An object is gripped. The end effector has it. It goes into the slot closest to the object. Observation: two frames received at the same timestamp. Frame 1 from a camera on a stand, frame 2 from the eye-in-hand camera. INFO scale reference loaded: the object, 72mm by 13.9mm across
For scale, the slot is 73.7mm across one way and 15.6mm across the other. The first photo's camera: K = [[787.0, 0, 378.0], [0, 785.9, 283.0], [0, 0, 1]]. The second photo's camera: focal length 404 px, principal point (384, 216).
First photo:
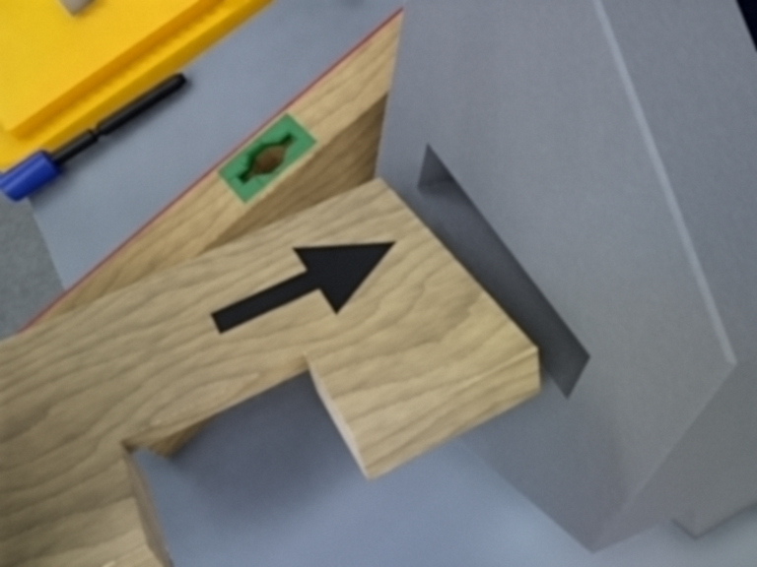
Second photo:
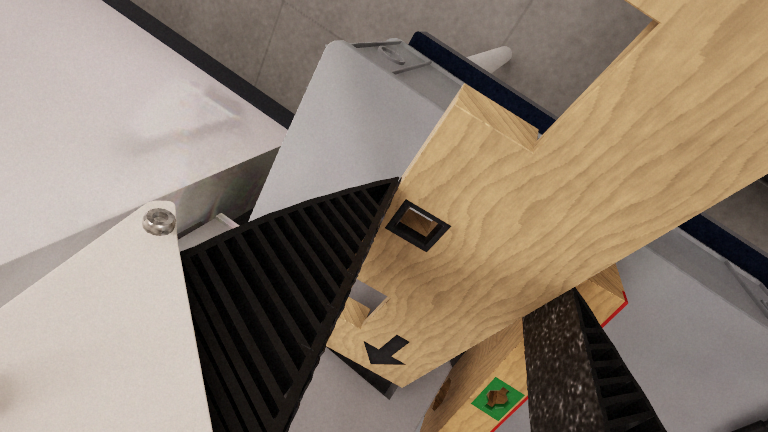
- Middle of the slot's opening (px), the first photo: (491, 260)
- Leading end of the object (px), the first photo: (451, 272)
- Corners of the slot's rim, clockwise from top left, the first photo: (427, 142), (591, 356), (567, 400), (416, 188)
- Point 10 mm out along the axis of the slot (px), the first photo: (455, 269)
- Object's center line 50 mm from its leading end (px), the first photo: (254, 365)
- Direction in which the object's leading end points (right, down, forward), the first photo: [0.89, -0.41, 0.21]
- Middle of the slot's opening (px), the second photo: (352, 352)
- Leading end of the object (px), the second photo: (355, 350)
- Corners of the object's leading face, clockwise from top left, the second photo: (310, 312), (408, 367), (402, 388), (299, 331)
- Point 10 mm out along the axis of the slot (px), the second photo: (355, 351)
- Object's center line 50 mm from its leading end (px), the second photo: (387, 320)
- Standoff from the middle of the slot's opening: 11.1 mm
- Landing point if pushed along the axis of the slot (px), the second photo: (352, 351)
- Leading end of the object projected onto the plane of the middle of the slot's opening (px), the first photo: (491, 262)

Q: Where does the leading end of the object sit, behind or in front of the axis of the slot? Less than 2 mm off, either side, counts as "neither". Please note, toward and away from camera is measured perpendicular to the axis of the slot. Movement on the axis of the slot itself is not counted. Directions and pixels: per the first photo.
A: neither

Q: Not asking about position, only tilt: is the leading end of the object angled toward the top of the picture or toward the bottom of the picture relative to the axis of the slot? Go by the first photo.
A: Up

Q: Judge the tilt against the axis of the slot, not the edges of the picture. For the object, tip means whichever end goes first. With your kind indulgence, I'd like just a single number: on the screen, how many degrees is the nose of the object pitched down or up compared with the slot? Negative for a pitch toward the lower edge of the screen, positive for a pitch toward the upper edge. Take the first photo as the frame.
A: +11°

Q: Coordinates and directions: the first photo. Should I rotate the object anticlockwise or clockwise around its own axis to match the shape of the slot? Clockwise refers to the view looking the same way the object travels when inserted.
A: Clockwise

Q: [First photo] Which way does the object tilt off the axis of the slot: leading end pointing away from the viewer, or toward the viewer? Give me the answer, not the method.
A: Toward

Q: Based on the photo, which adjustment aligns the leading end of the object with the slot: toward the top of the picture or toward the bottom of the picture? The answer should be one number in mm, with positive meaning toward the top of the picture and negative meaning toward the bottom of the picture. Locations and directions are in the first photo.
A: 0.5
